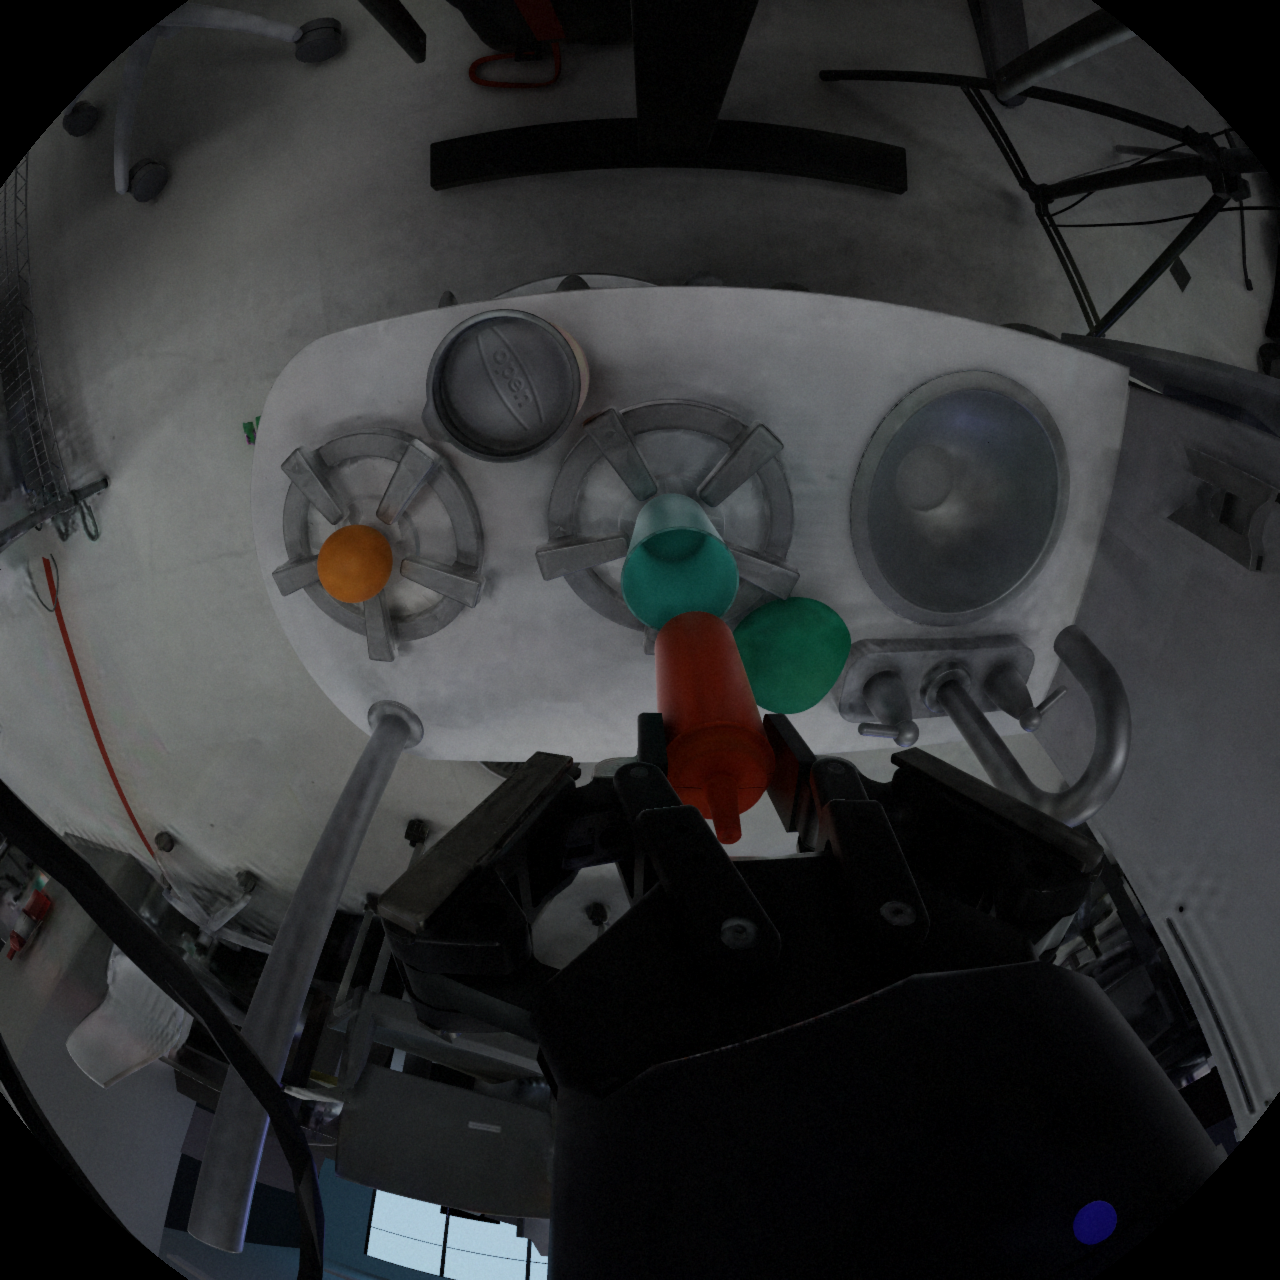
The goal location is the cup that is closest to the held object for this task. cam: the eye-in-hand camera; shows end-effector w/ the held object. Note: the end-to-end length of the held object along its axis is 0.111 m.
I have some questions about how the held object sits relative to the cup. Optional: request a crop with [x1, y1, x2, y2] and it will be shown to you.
[350, 450, 900, 1000]
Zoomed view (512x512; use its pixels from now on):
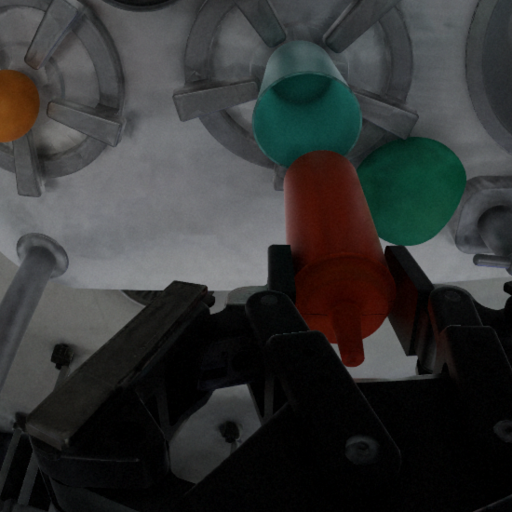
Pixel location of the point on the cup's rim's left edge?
[255, 132]
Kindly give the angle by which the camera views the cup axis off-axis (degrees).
26°
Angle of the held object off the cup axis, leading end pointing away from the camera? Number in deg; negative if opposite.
+7
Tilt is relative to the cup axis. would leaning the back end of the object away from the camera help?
yes
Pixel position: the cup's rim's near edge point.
[299, 74]
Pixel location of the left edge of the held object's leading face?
[283, 189]
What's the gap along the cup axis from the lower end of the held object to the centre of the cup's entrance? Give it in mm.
2.4 mm
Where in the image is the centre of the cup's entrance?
[307, 123]
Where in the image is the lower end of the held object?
[320, 184]
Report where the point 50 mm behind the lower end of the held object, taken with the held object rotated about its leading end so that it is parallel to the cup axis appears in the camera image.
[331, 254]
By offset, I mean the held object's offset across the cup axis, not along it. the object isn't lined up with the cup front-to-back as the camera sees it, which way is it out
back, away from the camera
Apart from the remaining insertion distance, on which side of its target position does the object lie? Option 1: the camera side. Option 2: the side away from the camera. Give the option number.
2
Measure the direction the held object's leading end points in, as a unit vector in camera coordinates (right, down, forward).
[0.01, -0.42, 0.91]
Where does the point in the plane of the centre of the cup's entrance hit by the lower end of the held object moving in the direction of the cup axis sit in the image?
[320, 181]
